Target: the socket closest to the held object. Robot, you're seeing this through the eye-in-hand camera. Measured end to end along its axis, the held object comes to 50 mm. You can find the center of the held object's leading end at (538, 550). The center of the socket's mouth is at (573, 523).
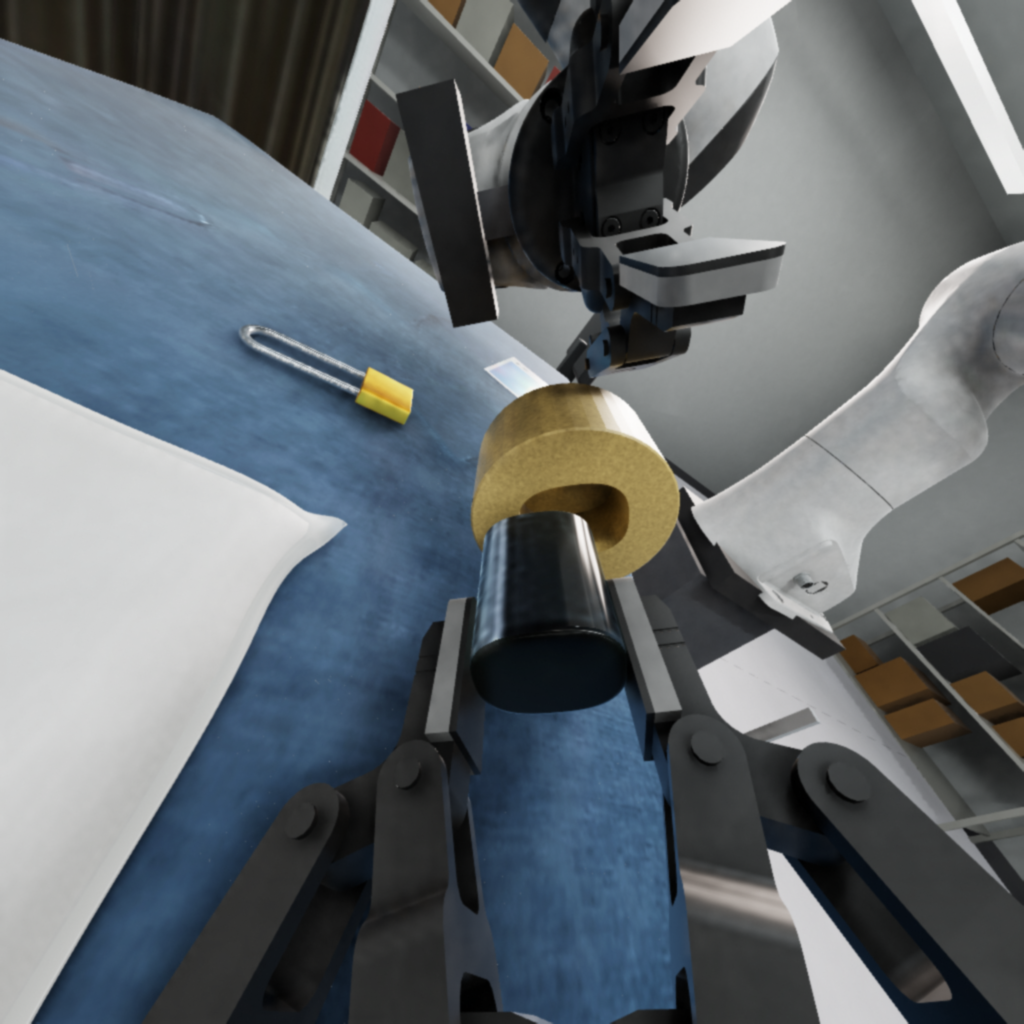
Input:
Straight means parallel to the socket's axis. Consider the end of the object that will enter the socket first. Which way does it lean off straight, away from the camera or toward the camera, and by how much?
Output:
Away from the camera, 6°
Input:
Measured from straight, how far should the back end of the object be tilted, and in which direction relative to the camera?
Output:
6°, away from the camera
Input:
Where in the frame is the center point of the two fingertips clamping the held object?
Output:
(544, 624)
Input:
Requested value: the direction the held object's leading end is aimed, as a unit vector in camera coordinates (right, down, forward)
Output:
[0.01, -0.52, 0.85]
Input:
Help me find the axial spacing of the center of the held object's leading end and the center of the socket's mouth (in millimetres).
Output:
10.5
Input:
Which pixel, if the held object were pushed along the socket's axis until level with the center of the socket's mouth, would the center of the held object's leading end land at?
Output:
(537, 530)
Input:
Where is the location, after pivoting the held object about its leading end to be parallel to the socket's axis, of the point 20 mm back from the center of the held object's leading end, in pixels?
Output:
(542, 595)
